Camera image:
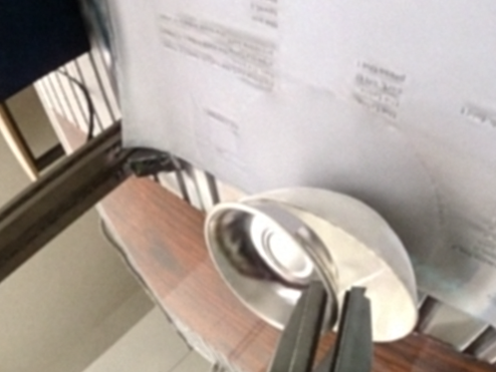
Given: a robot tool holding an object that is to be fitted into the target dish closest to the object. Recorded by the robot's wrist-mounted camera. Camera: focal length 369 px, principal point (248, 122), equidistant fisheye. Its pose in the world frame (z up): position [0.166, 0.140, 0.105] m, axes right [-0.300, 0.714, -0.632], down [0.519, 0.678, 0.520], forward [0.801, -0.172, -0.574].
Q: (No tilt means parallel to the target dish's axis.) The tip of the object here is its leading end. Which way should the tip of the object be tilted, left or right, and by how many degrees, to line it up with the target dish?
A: Left, 6 degrees
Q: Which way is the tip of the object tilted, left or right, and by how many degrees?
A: Right, 6 degrees
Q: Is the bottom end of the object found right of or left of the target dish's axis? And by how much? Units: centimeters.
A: 1.5 cm left
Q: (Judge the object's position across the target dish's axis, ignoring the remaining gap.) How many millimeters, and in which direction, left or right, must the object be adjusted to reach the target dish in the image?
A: 15 mm, right
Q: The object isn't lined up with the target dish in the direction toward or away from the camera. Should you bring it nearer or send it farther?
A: Farther
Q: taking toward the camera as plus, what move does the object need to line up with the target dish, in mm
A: -23 mm
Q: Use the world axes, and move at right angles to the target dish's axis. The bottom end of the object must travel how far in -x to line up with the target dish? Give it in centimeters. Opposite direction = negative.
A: -1.9
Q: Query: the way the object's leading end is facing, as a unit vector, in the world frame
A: [0.11, 0.13, -0.99]
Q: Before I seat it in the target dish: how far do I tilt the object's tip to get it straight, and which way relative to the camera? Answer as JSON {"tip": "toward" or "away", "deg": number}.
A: {"tip": "toward", "deg": 8}
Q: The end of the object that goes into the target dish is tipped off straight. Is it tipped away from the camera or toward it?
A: away
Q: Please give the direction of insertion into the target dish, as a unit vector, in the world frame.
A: [0.00, 0.00, -1.00]
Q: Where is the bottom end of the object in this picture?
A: (289, 253)
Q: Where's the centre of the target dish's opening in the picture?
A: (313, 279)
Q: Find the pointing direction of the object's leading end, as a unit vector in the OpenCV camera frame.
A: [0.68, -0.37, 0.64]
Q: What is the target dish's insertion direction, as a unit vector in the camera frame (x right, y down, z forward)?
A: [0.63, -0.52, 0.57]
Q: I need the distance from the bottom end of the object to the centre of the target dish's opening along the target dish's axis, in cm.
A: 0.8
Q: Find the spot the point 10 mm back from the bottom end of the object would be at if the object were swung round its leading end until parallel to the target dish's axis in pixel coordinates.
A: (273, 271)
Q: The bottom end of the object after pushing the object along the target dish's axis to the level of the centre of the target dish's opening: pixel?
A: (300, 239)
